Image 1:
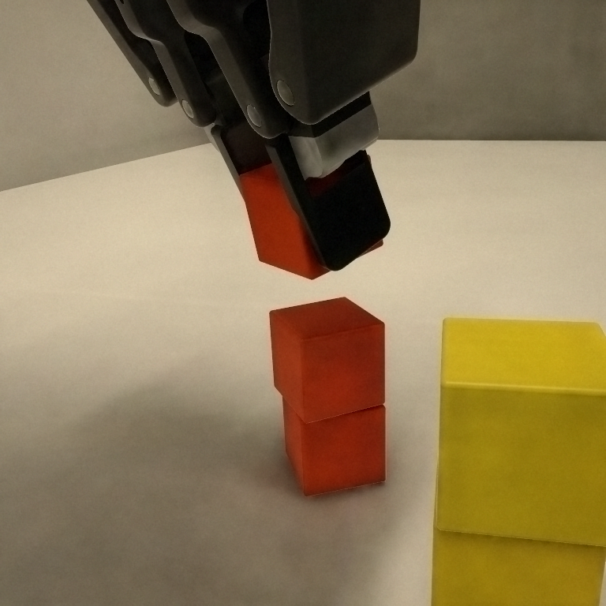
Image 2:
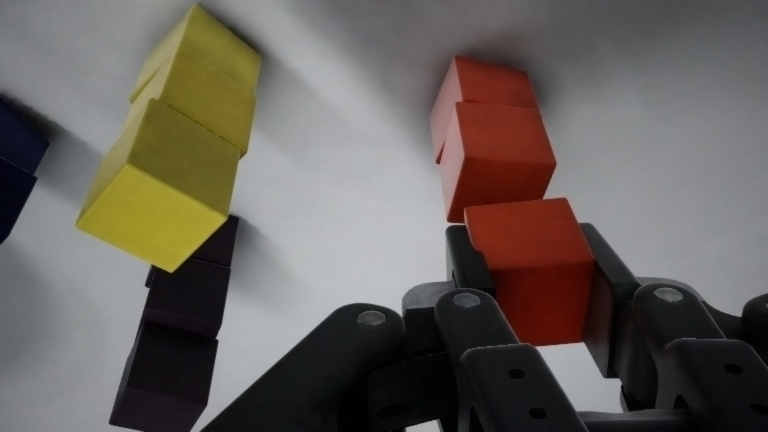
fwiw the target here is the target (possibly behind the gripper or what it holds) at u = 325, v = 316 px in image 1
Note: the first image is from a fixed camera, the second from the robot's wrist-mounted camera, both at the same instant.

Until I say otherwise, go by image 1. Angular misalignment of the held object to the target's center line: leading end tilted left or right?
Right

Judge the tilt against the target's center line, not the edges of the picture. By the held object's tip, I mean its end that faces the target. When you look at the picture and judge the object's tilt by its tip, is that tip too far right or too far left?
The tip is too far right.

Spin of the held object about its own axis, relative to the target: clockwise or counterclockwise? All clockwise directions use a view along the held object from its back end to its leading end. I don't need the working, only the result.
Counterclockwise

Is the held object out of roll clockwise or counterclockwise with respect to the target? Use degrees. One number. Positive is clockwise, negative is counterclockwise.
-13

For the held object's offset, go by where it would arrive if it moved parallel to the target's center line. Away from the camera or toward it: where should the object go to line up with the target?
Toward it

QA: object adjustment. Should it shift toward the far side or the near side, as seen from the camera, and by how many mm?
Near side, 0.7 mm

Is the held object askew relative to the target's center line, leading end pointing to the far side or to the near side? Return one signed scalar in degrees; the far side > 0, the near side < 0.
6

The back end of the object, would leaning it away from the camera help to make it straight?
Yes

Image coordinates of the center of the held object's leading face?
[320, 254]

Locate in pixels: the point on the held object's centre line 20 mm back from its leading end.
[306, 185]

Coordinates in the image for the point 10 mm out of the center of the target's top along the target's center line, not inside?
[323, 282]

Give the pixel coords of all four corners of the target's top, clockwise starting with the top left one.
[267, 309], [345, 295], [386, 322], [300, 340]

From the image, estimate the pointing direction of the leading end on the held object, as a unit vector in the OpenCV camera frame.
[0.19, 0.88, 0.42]

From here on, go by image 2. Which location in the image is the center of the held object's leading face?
[514, 241]

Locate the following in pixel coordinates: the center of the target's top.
[500, 194]

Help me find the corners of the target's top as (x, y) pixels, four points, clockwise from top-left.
[465, 155], [559, 163], [531, 230], [445, 224]

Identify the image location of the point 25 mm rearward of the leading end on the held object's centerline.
[535, 307]

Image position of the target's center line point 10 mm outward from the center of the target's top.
[505, 220]

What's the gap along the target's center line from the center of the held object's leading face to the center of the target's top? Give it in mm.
18.2 mm

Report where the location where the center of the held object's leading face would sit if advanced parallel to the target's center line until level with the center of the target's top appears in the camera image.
[503, 194]

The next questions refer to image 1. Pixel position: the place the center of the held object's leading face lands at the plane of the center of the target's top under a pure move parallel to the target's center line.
[322, 315]

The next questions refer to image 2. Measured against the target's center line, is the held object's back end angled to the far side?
No

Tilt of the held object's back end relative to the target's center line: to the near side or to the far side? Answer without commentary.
Near side
